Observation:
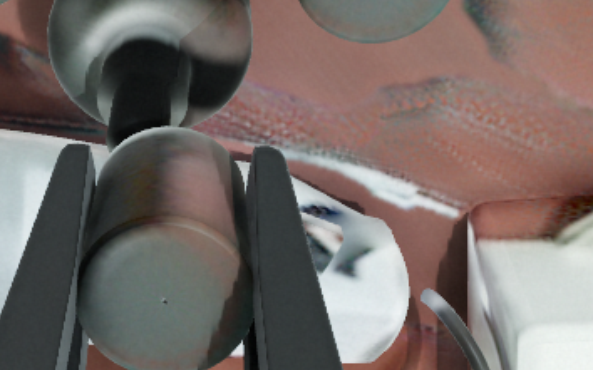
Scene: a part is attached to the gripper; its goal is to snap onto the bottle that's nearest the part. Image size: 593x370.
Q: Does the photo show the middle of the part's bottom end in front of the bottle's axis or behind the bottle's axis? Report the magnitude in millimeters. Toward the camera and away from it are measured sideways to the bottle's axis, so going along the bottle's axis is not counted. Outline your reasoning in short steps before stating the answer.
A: Leading end at [170, 193], bottle at [137, 141]
Gap along the axis ≈ 5.5 mm
Pushed straight on, it lands at [171, 172]
Its miss has a component of 27.8 px away from the viewer
Scale that way ≈ 5.93 px/mm
Offset = 27.8 / 5.93 = 4.7 mm
Final answer: behind, 4.7 mm
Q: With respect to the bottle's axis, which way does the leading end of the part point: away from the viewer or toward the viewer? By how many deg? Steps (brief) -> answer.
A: If it were straight, the part would be seen about 34° from end-on
It's seen about 25° from end-on
Its back end leans 34 - 25 = 9° toward the viewer, so its leading end points away from the viewer
Final answer: away, 9°
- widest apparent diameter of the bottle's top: 63 px
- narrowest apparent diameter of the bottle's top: 54 px
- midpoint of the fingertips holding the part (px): [170, 159]
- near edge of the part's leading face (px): [177, 124]
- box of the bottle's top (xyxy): [106, 114, 169, 168]
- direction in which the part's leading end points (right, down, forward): [0.07, -0.29, 0.95]
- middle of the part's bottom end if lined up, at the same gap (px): [135, 162]
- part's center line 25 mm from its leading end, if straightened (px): [163, 314]
